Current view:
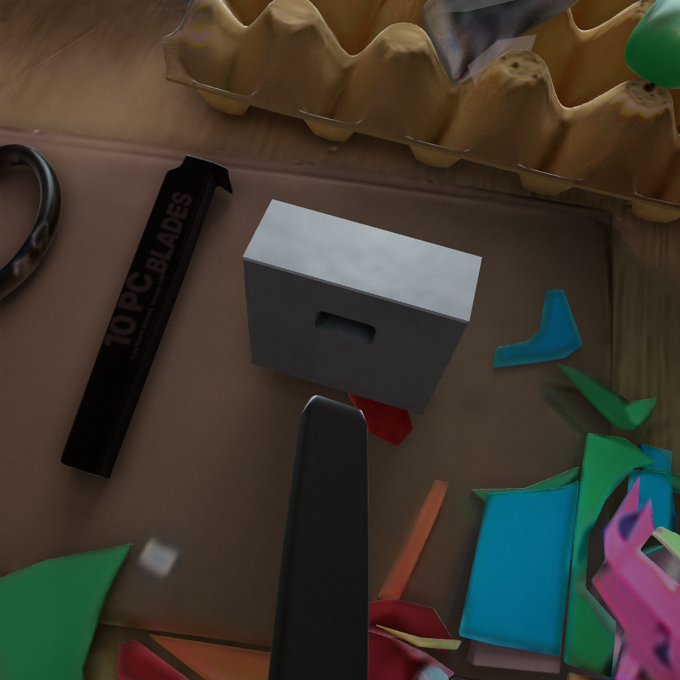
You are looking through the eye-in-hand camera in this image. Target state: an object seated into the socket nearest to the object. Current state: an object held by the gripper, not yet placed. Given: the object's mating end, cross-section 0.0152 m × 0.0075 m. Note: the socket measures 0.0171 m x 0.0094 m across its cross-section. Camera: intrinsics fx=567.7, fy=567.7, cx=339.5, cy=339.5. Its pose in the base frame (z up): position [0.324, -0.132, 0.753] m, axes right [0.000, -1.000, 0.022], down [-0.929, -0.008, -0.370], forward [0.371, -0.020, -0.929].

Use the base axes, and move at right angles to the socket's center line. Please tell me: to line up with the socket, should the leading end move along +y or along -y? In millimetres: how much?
+y, 5.5 mm

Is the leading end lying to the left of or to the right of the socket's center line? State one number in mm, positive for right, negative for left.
+4.1

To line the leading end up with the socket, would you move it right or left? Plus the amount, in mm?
left, 4.1 mm

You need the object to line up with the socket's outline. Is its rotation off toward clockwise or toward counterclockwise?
It's off toward clockwise.

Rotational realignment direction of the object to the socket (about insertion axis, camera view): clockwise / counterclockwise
counterclockwise

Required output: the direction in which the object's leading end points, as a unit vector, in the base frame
[0.90, -0.05, -0.42]

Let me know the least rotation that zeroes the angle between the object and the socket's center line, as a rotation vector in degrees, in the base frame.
[-6, -13, -12]

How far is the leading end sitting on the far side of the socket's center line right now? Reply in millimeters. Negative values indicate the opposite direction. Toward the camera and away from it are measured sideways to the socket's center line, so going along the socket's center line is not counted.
-11.7

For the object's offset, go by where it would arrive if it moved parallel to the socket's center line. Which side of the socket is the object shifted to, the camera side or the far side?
The camera side, 11.7 mm.

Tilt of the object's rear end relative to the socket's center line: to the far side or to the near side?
near side

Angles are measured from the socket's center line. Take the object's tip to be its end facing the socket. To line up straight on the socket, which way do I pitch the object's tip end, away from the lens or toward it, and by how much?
Toward the lens, 15°

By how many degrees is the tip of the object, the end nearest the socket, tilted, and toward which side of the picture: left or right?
11° to the left

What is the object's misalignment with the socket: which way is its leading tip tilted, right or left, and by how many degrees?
Left, 11 degrees
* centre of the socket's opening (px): [344, 327]
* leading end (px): [334, 410]
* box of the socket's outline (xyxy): [314, 309, 377, 345]
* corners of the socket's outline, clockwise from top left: [316, 309], [377, 327], [372, 345], [314, 328]
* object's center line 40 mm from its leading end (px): [323, 584]
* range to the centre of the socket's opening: 15.6 cm

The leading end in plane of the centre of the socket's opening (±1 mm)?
no
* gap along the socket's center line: 30.3 mm
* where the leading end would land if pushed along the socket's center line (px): [367, 308]
